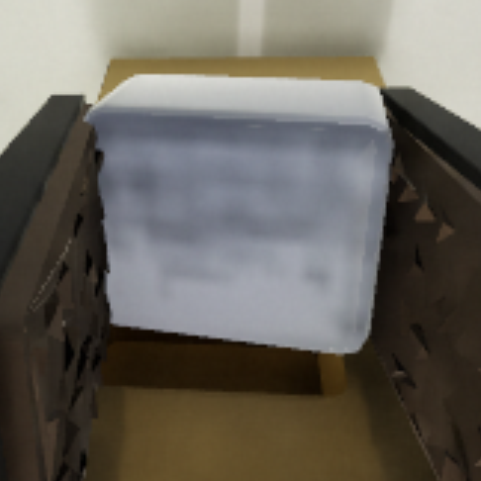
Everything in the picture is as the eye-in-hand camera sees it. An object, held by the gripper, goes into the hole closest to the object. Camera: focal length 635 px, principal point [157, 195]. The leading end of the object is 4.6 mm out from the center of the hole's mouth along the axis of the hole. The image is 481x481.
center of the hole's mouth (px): [207, 326]
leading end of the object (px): [233, 304]
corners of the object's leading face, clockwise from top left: [135, 259], [357, 282], [362, 363], [96, 327]
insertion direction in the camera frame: [0.05, 0.78, 0.63]
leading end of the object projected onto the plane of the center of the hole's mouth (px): [232, 327]
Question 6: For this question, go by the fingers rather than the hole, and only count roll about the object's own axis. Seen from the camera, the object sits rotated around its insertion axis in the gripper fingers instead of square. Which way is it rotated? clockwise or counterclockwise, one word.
clockwise
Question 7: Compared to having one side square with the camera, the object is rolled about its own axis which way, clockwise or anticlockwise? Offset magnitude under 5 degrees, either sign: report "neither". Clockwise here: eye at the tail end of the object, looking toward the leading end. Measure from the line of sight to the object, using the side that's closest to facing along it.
clockwise
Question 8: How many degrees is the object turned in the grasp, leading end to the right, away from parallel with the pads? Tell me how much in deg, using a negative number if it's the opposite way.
0
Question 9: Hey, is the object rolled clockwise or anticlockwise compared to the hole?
clockwise
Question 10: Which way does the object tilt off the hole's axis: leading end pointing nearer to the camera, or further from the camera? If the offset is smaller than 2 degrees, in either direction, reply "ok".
nearer
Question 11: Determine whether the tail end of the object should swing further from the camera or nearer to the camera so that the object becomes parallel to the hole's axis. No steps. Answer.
nearer
